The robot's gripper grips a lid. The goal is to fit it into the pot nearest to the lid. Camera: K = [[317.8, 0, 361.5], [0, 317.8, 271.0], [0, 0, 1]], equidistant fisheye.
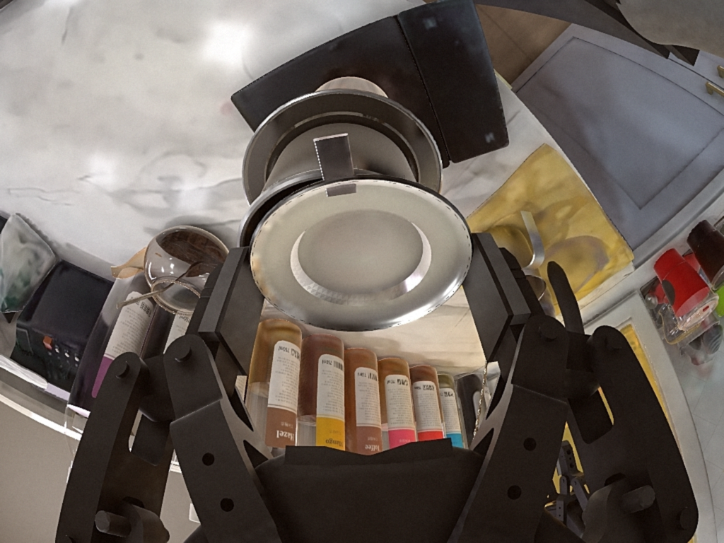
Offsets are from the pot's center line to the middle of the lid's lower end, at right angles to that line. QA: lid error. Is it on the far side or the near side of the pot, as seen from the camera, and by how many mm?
Near side, 6 mm
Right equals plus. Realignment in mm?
-7 mm
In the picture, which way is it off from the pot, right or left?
right
